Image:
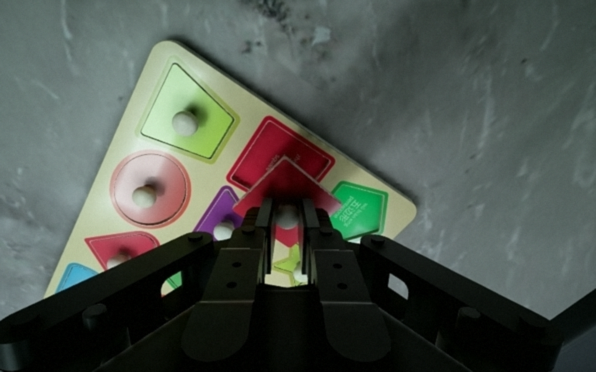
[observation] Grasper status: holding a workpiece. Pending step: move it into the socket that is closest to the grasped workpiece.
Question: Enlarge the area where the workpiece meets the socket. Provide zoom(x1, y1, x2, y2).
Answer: zoom(200, 80, 380, 260)
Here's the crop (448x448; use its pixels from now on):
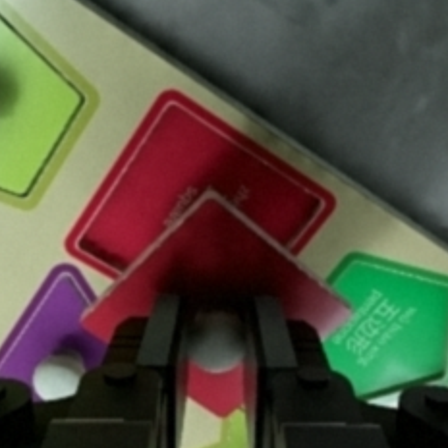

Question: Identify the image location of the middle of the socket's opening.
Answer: (198, 224)

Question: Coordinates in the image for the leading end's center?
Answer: (217, 310)

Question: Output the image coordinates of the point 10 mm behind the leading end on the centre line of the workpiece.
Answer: (216, 339)

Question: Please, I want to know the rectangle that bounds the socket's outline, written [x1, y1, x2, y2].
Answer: [74, 100, 326, 331]

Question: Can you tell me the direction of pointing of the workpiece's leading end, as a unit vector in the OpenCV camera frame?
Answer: [-0.02, -0.54, 0.84]

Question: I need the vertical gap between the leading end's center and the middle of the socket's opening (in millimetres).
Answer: 24

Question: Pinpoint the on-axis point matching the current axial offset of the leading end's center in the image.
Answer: (195, 272)

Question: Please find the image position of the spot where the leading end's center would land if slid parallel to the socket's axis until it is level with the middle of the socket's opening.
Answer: (218, 259)

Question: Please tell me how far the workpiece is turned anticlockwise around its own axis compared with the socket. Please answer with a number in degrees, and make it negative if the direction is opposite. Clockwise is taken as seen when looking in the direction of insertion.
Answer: -9

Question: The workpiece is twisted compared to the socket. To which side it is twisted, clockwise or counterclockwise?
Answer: Clockwise

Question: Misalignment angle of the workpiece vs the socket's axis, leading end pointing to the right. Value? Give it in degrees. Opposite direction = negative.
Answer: 0

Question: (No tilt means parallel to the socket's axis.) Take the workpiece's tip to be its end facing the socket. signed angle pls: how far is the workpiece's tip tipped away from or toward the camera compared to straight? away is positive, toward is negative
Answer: -5°

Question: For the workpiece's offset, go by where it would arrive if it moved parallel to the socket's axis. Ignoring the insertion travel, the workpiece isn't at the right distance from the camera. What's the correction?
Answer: Bring it closer to the camera.

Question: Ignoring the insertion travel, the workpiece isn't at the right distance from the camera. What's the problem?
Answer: It's too far from the camera.

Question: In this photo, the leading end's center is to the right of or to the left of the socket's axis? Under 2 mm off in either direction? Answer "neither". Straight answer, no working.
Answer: right

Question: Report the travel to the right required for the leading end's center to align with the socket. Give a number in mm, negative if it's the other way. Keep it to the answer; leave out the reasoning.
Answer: -5
